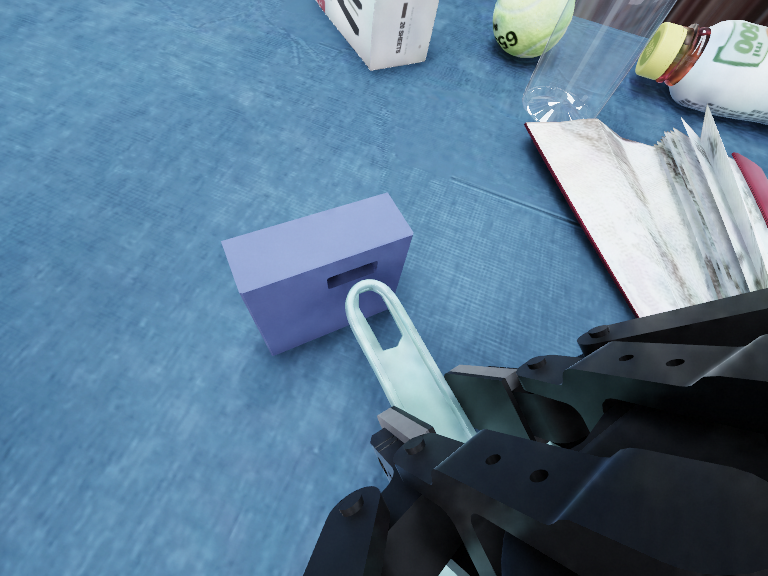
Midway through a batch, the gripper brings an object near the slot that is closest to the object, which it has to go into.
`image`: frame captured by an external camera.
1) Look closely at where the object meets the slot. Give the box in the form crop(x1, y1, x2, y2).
crop(250, 210, 470, 430)
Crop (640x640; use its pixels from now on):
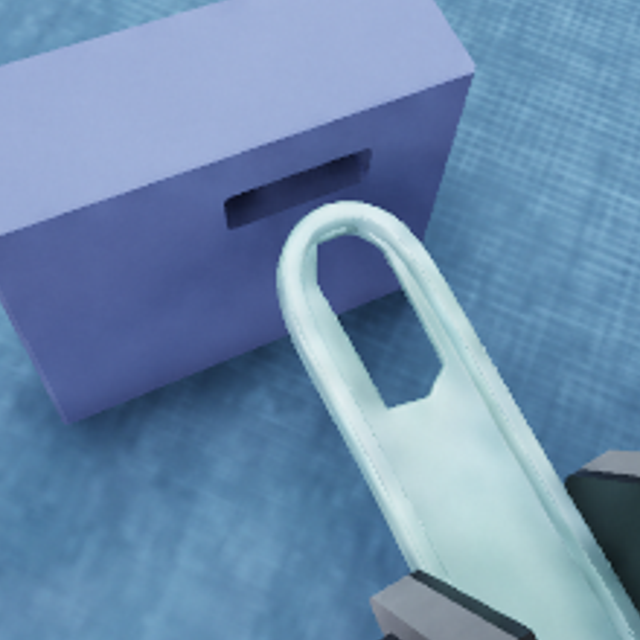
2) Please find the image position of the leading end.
(315, 214)
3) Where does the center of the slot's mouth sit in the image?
(299, 189)
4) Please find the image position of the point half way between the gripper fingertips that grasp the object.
(546, 606)
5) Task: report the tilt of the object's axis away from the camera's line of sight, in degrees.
77.5
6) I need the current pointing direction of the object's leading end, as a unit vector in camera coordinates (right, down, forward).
[-0.49, -0.85, 0.17]
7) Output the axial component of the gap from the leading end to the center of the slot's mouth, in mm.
4.6
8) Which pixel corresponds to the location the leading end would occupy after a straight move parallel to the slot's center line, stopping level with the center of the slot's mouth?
(301, 188)
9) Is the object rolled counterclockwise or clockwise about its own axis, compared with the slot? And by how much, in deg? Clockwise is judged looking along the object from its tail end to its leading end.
0.0°
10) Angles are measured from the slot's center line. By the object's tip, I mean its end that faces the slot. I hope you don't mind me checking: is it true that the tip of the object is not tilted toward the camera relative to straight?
No
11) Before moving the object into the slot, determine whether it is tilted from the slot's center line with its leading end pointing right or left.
left
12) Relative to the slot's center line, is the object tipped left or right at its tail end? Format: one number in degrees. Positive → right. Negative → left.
1.7
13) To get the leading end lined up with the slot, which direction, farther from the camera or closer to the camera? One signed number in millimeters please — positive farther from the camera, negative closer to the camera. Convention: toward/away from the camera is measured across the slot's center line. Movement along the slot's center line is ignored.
-0.1
